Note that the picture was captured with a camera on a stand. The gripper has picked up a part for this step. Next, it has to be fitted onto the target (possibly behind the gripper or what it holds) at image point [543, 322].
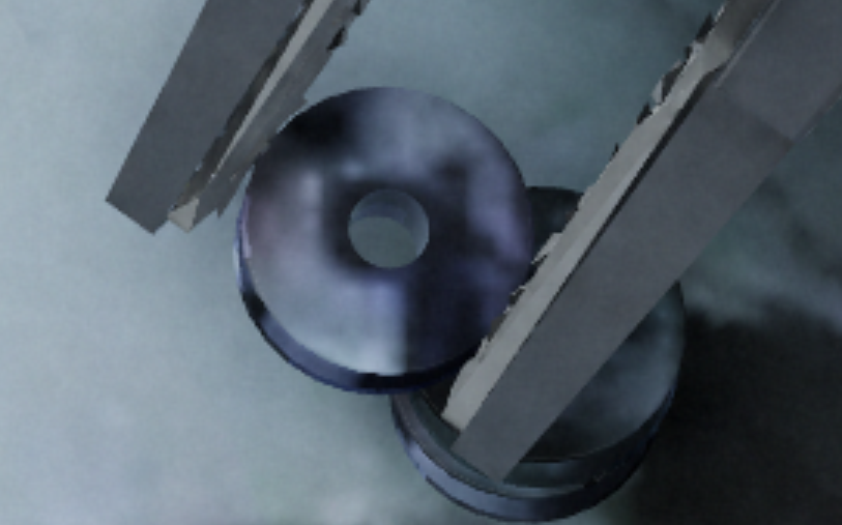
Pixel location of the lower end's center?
(377, 254)
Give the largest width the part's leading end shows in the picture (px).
288 px
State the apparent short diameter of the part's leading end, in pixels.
277 px
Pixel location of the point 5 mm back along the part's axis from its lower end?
(383, 240)
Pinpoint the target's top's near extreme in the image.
(539, 463)
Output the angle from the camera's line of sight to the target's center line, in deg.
15 degrees
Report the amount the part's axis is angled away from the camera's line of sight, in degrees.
13 degrees
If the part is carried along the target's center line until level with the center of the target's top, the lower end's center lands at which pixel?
(377, 262)
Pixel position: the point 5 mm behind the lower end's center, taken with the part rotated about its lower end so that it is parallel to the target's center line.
(376, 235)
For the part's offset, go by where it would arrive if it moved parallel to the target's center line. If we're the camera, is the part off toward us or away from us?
away from us
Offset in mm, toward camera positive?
-4.3 mm
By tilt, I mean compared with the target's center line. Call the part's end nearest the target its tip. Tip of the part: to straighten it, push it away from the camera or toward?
Toward
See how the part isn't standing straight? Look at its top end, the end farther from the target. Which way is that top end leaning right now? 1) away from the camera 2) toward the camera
2
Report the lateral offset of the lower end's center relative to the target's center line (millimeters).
13.6 mm
